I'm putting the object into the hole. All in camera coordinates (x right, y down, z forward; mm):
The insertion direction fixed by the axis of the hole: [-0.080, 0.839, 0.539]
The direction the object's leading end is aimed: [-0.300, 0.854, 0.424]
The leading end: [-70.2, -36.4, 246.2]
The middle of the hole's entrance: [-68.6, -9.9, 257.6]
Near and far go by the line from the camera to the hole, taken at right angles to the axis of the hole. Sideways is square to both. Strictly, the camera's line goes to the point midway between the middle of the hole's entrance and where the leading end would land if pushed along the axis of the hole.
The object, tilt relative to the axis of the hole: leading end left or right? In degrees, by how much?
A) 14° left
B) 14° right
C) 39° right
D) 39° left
A
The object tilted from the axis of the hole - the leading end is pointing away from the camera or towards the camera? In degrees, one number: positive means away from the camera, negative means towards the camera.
-3
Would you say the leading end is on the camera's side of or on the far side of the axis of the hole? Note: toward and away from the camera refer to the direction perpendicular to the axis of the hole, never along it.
Far side
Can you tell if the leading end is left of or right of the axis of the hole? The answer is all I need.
Left
